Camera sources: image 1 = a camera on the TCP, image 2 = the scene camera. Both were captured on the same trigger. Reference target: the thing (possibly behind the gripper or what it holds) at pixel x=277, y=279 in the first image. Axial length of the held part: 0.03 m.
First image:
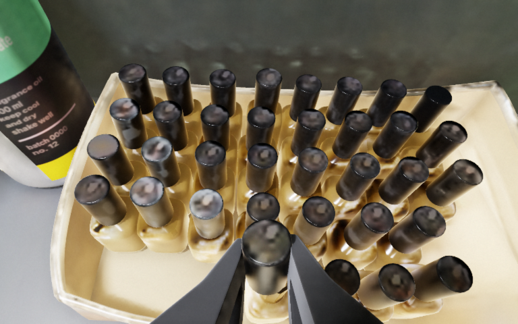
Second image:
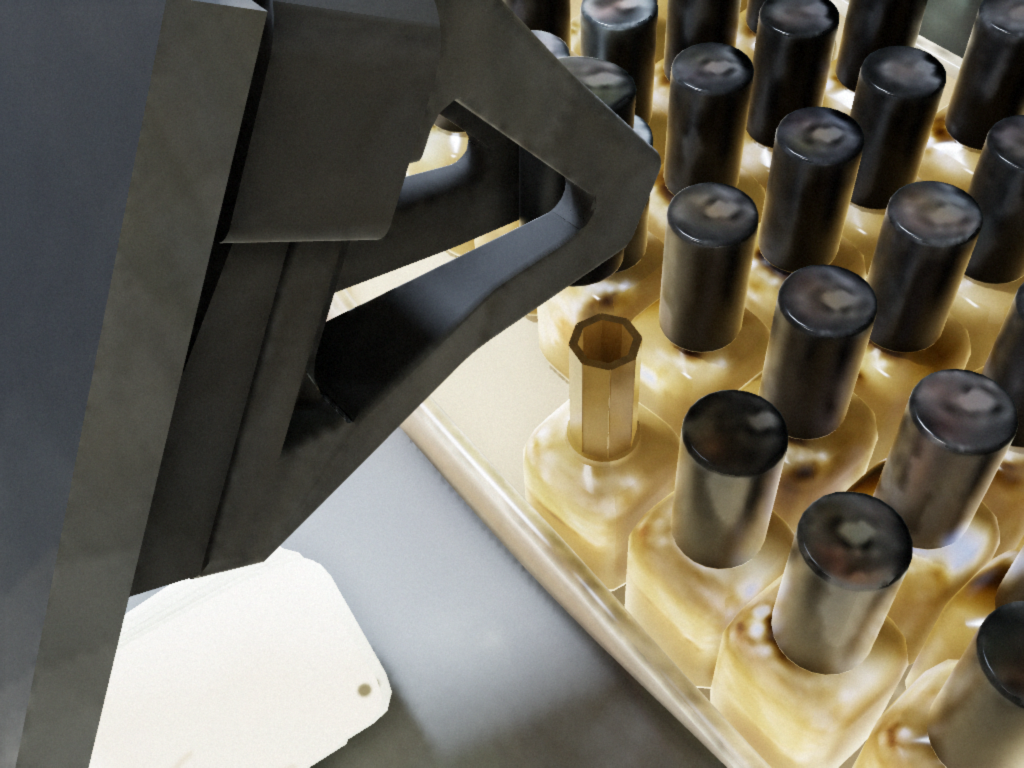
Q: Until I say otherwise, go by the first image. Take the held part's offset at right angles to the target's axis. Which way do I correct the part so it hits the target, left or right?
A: right

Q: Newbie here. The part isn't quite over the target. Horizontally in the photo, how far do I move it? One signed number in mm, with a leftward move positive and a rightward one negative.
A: -6.1 mm

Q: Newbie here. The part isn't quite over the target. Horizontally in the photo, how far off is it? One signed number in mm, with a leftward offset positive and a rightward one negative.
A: +6.1 mm

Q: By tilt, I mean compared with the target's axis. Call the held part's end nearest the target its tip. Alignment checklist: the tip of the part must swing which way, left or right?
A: left

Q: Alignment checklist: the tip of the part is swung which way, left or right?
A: right

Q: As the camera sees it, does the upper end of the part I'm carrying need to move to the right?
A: Yes

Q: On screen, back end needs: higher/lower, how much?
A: Lower, 8°

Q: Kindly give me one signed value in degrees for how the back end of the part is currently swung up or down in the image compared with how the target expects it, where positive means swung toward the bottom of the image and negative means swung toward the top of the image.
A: -8°

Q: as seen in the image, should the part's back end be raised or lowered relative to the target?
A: it should be lowered.

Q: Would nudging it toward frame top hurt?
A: No

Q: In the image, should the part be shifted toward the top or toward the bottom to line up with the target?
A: Toward the top

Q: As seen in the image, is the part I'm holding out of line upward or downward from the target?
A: downward
